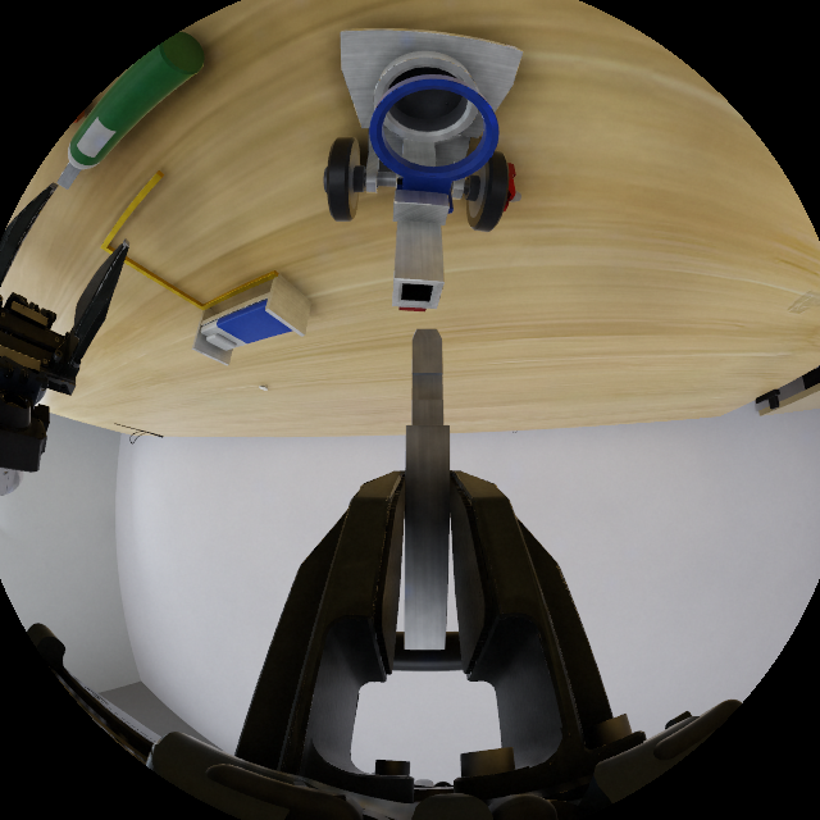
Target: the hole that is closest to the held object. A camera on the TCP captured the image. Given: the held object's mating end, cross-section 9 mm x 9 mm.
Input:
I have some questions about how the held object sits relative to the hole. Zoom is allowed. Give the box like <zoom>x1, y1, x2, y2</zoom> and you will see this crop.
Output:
<zoom>360, 270, 520, 430</zoom>
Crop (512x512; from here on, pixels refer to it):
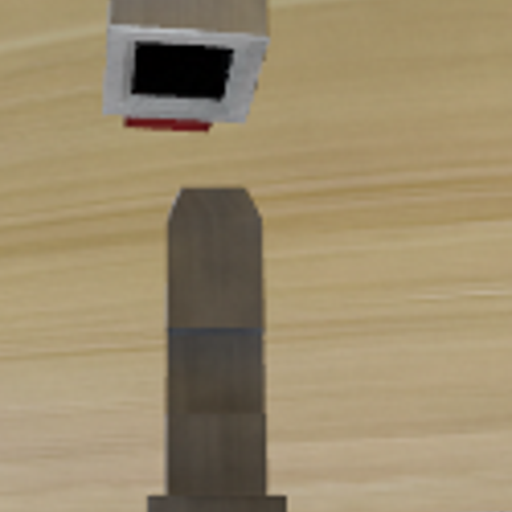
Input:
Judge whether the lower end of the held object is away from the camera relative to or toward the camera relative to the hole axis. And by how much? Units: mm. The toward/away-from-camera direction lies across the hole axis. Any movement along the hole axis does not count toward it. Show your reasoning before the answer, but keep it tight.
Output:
Leading end at (213, 198), hole at (181, 79)
Gap along the axis ≈ 9.8 mm
Pushed straight in, it lands at (212, 116)
Its miss has a component of 37.6 px away from the camera
Scale that way ≈ 5.56 px/mm
Offset = 37.6 / 5.56 = 6.8 mm
So: away, 6.8 mm
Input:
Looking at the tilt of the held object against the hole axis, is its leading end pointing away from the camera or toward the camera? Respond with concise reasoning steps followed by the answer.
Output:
Leading end at (213, 198)
20 mm back along its center line: (215, 393)
If it were straight, that would be at (213, 390)
The difference has a component of 3.4 px away from the camera
At about 3.26 px/mm, that's 3.4 / 3.26 = 1.0 mm
Its rear end leans asin(1.0 / 20) = 3° that way, so its leading end points toward the camera
So: toward
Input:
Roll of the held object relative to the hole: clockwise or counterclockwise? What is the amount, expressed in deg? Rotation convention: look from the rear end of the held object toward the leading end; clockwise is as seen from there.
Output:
counterclockwise, 7°
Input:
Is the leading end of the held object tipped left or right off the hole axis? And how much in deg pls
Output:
0°
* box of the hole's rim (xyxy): [126, 44, 241, 111]
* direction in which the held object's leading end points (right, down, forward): [0.01, -0.98, 0.20]
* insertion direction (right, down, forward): [0.02, -0.97, 0.25]
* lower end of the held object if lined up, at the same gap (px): (180, 164)
